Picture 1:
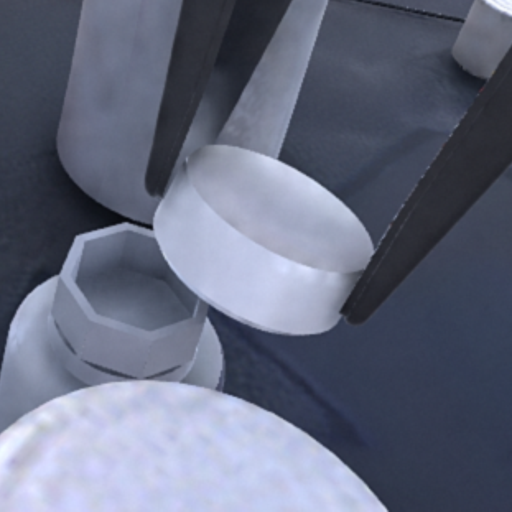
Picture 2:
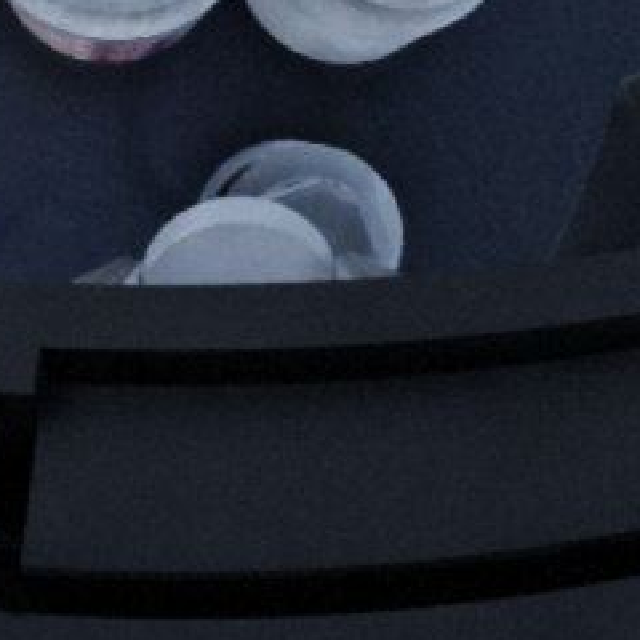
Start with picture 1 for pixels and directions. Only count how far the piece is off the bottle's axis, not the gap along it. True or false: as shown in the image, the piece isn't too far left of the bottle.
True
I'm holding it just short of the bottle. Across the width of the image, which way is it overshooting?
To the right.
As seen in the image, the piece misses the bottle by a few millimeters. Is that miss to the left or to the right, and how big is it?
To the right, 13.0 mm
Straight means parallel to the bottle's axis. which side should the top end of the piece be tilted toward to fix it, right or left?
left
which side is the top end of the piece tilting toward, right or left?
right
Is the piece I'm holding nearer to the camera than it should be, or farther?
It's nearer than it should be.
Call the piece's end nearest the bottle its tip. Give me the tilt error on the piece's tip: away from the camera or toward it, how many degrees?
Toward the camera, 12.4°
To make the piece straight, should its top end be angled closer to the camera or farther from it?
It should be angled closer to the camera.
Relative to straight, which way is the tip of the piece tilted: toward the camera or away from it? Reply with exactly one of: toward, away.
toward
